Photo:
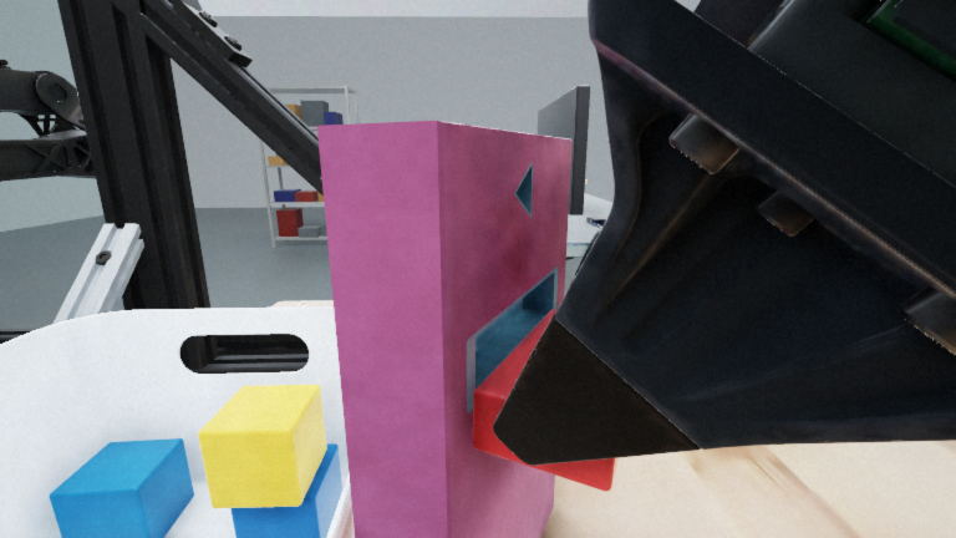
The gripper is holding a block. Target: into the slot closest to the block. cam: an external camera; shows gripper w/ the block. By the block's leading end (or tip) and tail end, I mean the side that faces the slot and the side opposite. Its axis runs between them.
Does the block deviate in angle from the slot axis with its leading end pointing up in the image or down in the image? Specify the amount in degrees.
up, 1 degree
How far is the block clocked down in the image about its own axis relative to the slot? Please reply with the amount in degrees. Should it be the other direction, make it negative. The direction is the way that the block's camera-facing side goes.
-1
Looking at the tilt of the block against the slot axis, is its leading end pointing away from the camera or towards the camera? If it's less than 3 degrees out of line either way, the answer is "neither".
neither
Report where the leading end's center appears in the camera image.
[518, 364]
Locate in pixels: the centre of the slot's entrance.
[523, 323]
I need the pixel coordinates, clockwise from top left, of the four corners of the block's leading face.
[550, 307], [548, 348], [470, 449], [471, 390]
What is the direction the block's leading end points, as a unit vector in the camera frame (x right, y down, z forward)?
[-0.90, -0.12, 0.41]
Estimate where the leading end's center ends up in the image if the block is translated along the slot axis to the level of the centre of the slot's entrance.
[517, 364]
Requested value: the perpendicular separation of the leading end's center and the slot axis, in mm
11.5 mm
